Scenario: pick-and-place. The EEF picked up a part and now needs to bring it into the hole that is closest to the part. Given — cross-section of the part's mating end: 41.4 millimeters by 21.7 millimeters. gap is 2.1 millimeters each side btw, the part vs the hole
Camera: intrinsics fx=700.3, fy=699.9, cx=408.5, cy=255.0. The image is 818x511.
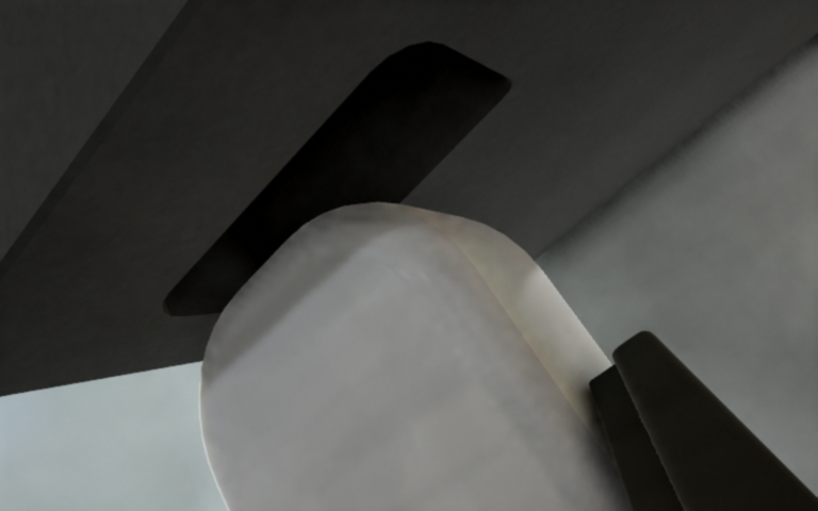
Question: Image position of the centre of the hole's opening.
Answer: (336, 201)

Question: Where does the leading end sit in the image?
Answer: (309, 263)

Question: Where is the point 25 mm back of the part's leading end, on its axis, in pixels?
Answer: (414, 443)

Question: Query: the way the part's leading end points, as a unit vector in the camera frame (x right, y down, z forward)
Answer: [-0.51, -0.78, 0.37]

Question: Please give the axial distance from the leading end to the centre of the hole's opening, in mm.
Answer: 3.0 mm

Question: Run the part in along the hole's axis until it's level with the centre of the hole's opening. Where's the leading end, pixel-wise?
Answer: (297, 243)

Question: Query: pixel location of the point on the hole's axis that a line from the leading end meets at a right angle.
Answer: (349, 221)

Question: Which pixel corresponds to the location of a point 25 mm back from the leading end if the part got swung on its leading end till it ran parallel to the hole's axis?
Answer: (417, 443)

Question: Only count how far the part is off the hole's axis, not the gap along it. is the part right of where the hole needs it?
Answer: no

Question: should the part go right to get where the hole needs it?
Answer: yes

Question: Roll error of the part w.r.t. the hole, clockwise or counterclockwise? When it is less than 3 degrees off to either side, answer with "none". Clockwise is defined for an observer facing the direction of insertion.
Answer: none

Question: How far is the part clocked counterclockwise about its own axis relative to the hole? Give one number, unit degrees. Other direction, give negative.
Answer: -1

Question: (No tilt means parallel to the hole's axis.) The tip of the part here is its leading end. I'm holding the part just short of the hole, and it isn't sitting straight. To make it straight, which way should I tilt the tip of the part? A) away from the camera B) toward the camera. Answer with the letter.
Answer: B

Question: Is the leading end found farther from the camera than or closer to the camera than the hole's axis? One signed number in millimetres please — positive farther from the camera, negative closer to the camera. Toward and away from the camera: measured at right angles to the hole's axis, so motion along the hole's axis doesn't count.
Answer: 4.7

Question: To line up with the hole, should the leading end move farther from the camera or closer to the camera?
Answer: Closer

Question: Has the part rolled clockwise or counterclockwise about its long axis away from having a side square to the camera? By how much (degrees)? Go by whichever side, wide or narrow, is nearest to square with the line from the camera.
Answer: Counterclockwise, 33 degrees
